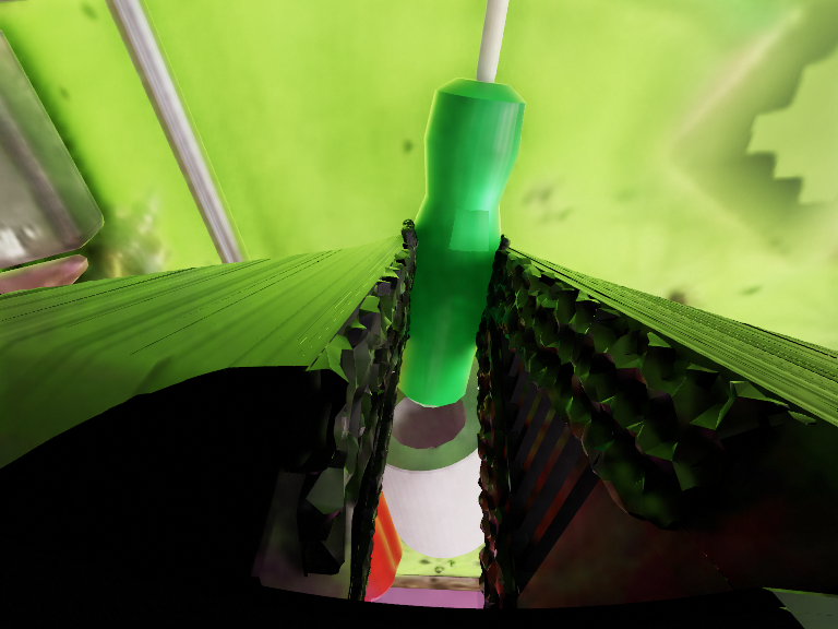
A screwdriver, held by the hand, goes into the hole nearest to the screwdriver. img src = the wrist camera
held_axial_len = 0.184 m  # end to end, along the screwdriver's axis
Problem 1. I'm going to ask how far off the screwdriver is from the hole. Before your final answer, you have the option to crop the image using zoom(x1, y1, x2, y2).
zoom(210, 150, 580, 520)
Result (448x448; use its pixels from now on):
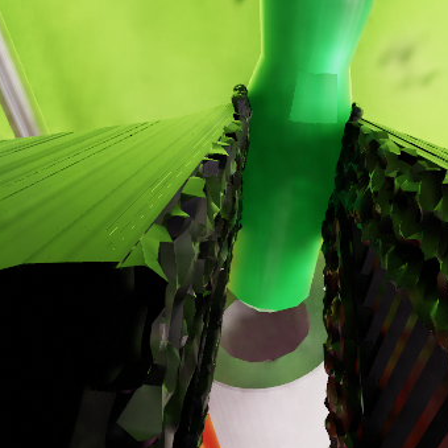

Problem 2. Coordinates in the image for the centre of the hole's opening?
[263, 323]

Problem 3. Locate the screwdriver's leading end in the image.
[265, 293]

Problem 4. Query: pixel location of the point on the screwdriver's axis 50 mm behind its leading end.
[304, 64]

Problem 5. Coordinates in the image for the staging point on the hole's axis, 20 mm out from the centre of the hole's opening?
[247, 246]

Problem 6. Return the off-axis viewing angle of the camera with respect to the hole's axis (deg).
45°

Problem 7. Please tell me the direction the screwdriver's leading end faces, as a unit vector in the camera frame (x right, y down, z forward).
[-0.11, 0.83, 0.54]

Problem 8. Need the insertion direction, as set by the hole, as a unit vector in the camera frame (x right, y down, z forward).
[0.16, 0.84, 0.51]

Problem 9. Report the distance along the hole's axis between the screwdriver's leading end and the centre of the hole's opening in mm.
2 mm

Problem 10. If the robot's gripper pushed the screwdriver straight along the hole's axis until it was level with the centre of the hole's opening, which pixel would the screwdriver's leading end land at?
[267, 301]

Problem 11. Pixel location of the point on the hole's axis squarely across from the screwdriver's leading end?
[261, 314]

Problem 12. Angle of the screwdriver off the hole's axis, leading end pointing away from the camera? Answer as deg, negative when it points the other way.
4

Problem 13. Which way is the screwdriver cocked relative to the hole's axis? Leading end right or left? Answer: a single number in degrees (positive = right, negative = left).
-15

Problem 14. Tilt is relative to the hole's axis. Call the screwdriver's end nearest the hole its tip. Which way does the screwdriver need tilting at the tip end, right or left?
Right

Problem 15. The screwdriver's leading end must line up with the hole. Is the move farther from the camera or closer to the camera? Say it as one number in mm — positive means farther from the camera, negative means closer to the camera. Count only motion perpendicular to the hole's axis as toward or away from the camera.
-6
